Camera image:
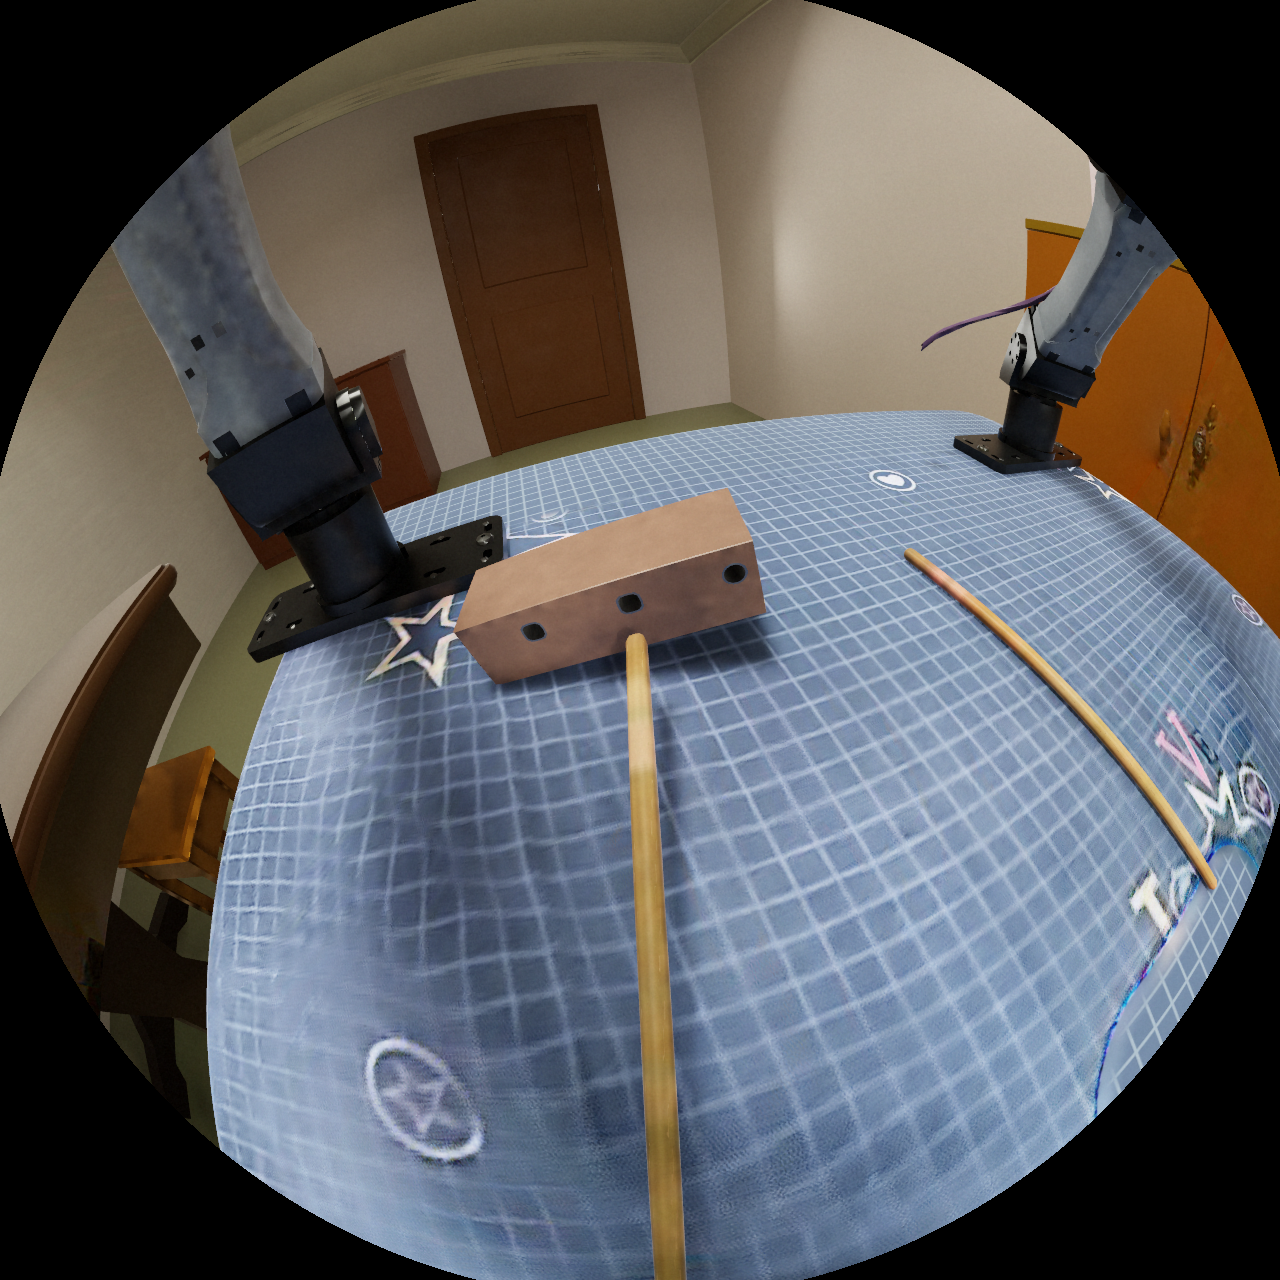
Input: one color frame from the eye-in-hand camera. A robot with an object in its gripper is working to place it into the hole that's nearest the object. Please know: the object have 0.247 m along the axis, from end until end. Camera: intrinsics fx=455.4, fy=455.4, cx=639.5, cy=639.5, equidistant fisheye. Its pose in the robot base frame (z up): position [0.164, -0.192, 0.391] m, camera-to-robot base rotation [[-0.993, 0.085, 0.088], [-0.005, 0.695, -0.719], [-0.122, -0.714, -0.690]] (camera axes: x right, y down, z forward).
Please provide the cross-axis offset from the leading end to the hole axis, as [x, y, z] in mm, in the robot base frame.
[1.4, 0.1, 3.0]
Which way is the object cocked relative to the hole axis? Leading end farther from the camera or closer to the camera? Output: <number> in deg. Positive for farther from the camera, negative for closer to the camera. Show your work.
If it were straight, the object would be seen about 43° from end-on
It's seen about 42° from end-on
Its tail end leans 43 - 42 = 1° closer to the camera, so its leading end points farther from the camera
=> 1
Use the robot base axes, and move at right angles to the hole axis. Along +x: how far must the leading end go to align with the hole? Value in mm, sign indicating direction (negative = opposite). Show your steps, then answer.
Move right ≈ -1.7 mm, along [-0.99, -0.05, -0.09]
Move farther from the camera ≈ -2.9 mm, along [0.09, 0.00, -1.00]
x: -1.7 × -0.99 + -2.9 × 0.09 = 1.4 mm
=> 1.4
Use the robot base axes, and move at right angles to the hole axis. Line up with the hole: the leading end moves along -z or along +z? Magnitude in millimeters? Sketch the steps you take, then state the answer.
Move right ≈ -1.7 mm, along [-0.99, -0.05, -0.09]
Move farther from the camera ≈ -2.9 mm, along [0.09, 0.00, -1.00]
z: -1.7 × -0.09 + -2.9 × -1.0 = 3.1 mm
=> 3.1 mm +z
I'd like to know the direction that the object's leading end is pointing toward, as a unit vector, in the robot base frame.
[0.05, -1.00, -0.02]
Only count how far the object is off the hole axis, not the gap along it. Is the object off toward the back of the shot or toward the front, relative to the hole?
Toward the back
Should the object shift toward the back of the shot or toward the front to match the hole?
Toward the front
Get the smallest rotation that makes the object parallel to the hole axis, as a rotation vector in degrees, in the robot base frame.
[-1, 0, 0]
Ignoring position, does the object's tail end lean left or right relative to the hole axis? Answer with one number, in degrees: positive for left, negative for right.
1
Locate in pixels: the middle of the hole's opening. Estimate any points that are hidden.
(629, 603)
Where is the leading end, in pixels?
(636, 638)
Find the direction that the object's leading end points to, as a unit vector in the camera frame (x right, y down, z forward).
[-0.04, -0.68, 0.73]
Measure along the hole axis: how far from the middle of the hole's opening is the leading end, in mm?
15.7 mm
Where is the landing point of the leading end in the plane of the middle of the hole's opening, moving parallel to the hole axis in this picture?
(634, 609)
